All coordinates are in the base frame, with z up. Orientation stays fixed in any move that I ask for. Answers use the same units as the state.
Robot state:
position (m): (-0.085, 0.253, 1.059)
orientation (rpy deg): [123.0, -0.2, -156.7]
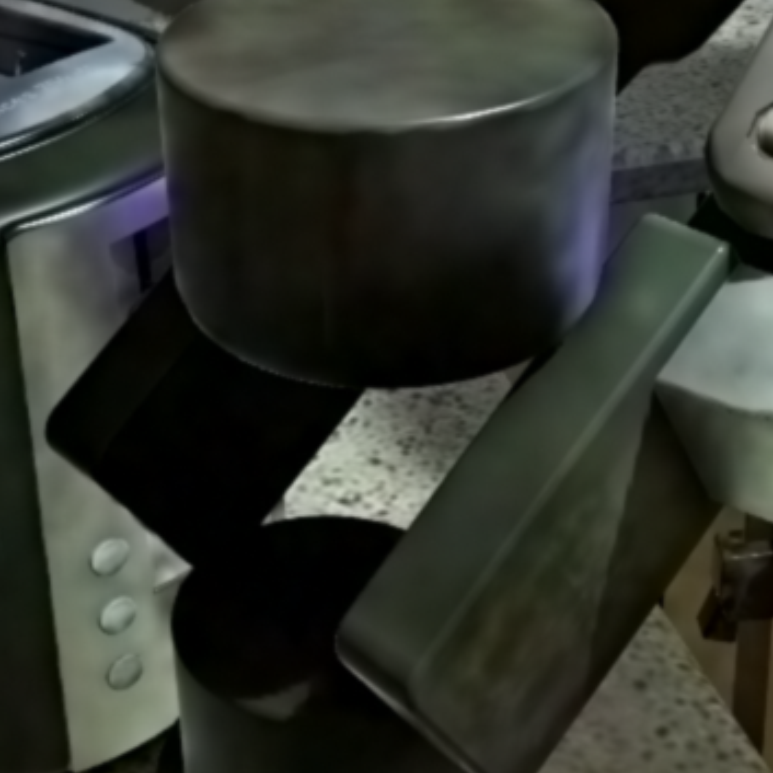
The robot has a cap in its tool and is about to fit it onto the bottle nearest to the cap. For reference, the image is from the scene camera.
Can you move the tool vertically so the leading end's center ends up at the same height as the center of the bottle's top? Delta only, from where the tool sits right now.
(0.000, 0.000, -0.029)
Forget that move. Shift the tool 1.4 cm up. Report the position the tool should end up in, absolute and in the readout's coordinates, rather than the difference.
(-0.085, 0.253, 1.073)
